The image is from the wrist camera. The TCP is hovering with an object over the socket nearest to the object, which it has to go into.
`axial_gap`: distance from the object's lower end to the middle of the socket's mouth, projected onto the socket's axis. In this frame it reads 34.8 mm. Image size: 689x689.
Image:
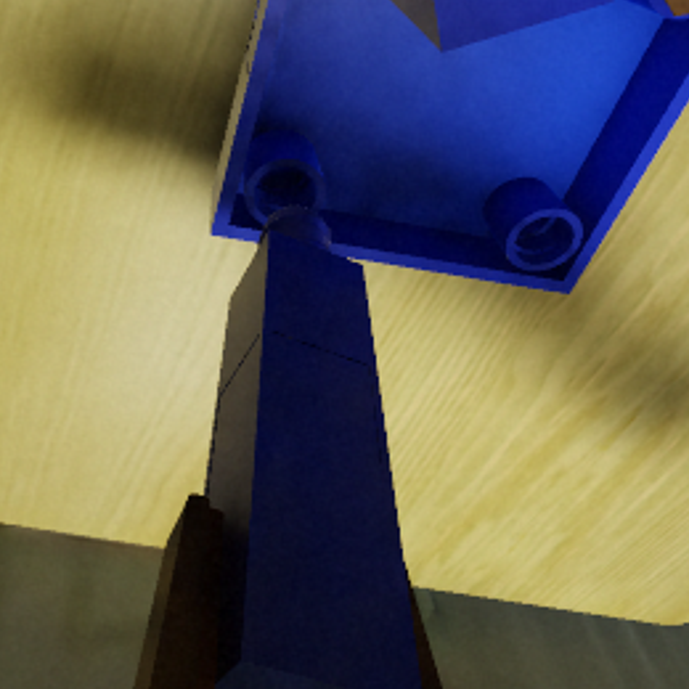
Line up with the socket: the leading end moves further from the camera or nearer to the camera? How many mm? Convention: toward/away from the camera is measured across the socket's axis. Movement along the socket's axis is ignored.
further, 8.0 mm

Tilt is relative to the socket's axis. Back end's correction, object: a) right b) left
a

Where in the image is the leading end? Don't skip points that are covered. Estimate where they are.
(295, 230)

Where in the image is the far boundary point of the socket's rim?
(290, 220)

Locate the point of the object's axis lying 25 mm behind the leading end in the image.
(294, 282)

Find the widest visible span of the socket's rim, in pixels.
64 px

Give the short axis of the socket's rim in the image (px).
54 px

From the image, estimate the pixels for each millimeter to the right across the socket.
2.6

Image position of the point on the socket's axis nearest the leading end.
(295, 249)

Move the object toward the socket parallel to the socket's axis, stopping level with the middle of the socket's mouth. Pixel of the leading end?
(285, 176)
